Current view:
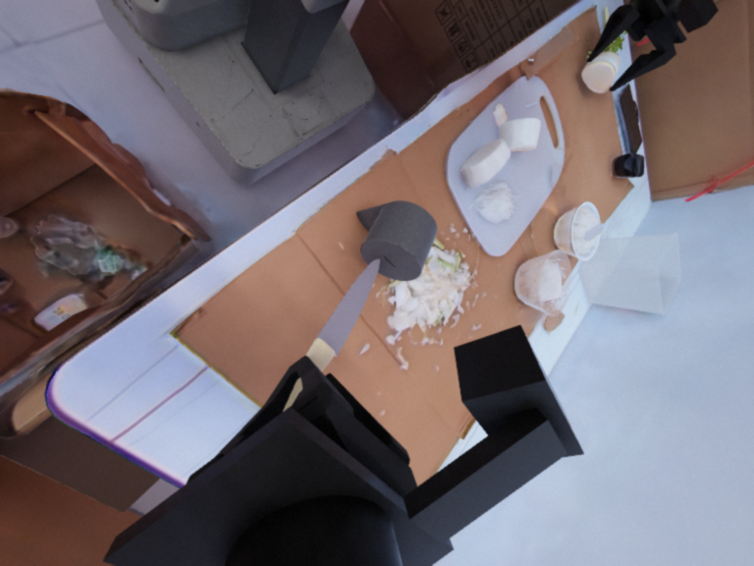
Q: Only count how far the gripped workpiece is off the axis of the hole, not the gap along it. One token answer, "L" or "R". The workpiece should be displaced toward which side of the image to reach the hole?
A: R
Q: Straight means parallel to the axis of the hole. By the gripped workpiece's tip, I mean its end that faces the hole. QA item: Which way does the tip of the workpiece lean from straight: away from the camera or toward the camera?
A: The tip leans 12° away from the camera.
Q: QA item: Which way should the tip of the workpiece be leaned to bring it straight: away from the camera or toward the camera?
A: The tip should be leaned 12° toward the camera.
